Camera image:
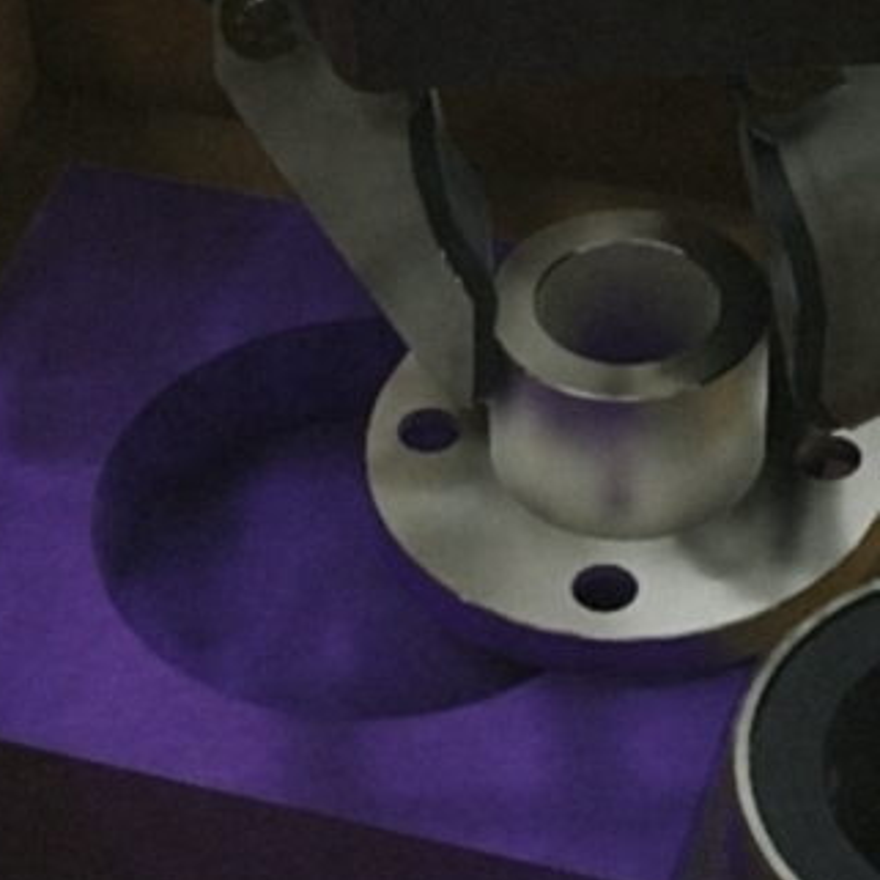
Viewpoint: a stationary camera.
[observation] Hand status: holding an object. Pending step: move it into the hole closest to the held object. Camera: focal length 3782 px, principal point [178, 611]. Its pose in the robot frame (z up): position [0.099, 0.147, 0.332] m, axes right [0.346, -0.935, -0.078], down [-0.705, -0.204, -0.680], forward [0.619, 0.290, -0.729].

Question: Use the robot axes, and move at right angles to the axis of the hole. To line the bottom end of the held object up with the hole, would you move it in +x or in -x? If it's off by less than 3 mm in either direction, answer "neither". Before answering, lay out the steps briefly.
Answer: Move right ≈ -27.1 mm, along [0.31, -0.95, 0.00]
Move away from the camera ≈ -1.3 mm, along [0.95, 0.31, 0.00]
x: -27.1 × 0.31 + -1.3 × 0.95 = -9.6 mm
Answer: -x
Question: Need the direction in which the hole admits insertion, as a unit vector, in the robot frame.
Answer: [0.00, 0.00, -1.00]
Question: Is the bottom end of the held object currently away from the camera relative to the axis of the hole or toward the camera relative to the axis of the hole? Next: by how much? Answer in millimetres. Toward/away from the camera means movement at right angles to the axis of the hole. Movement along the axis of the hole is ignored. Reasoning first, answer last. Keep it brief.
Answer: Lower end at [627, 484], hole at [370, 508]
Gap along the axis ≈ 1.2 mm
Pushed straight in, it lands at [627, 493]
Its miss has a component of 8.4 px away from the camera
Scale that way ≈ 6.74 px/mm
Offset = 8.4 / 6.74 = 1.2 mm
Answer: Away, 1.2 mm
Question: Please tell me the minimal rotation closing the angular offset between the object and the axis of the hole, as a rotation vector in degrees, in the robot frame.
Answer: [1, 0, 0]
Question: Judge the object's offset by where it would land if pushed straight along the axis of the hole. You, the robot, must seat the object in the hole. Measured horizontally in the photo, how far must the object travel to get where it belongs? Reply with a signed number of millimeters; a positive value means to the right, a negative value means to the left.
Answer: -27.1 mm
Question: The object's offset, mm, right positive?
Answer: 27.1 mm
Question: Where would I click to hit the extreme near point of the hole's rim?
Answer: [368, 719]
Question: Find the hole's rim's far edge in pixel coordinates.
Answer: [371, 316]
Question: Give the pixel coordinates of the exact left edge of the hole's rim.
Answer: [90, 515]
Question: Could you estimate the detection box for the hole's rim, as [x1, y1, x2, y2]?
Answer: [92, 316, 653, 719]
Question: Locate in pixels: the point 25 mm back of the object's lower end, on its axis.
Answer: [626, 309]
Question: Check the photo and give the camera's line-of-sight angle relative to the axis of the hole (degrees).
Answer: 44 degrees
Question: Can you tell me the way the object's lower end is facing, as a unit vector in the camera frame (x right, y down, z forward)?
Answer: [0.09, 0.68, 0.73]
